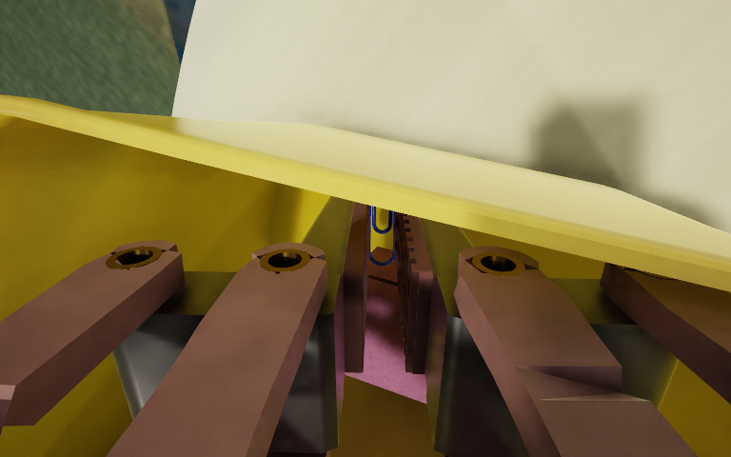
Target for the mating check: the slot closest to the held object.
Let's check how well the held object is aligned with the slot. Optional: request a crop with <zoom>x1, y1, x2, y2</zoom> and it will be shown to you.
<zoom>310, 200, 440, 330</zoom>
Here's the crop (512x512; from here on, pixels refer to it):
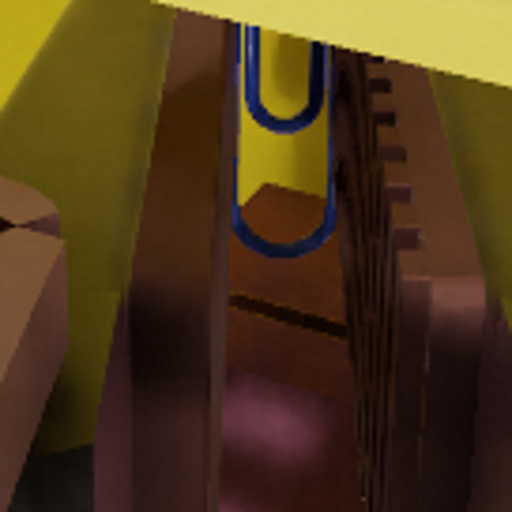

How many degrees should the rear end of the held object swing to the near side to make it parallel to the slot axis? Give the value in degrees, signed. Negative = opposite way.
11

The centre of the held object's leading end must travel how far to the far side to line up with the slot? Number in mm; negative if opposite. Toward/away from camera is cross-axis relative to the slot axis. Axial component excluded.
0.4

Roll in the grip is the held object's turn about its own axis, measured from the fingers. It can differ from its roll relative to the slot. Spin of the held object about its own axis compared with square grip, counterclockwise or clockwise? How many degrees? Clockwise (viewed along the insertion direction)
clockwise, 4°

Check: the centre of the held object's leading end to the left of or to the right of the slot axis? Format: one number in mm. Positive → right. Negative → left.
-1.8

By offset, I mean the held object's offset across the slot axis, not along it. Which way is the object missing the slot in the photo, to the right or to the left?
It's missing it to the left.

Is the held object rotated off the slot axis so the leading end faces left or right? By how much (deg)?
right, 10°
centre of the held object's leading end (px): [281, 258]
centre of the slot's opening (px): [293, 317]
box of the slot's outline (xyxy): [226, 294, 360, 340]
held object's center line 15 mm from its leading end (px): [284, 59]
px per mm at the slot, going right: 13.2
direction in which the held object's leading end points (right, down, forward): [-0.01, 0.99, 0.10]
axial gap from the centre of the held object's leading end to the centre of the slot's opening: 4.6 mm
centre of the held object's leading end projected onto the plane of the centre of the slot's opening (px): [270, 314]
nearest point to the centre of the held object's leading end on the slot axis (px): [304, 261]
